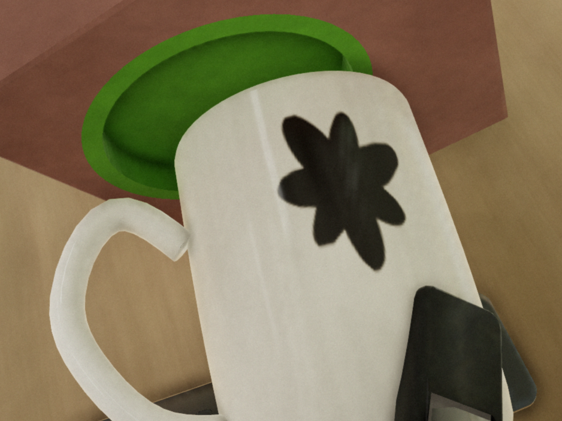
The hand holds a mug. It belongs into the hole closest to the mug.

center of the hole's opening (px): (234, 125)
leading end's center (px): (292, 143)
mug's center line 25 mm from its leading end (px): (312, 219)
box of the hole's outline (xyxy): [103, 31, 355, 190]
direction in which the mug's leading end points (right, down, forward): [-0.21, -0.89, 0.41]
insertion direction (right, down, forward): [-0.29, -0.86, 0.42]
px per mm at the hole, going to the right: 3.5
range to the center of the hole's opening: 16.6 cm
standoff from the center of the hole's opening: 5.8 mm
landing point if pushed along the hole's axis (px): (286, 128)
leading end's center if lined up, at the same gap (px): (239, 141)

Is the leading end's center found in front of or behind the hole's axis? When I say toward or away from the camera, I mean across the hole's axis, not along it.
behind

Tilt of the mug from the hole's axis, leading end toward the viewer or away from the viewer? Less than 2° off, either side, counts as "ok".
ok

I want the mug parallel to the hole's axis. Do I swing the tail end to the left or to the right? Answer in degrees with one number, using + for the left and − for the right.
-4.8

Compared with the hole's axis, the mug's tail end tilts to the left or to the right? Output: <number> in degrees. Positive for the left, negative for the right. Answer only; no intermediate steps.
4.8
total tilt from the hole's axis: 4.9°
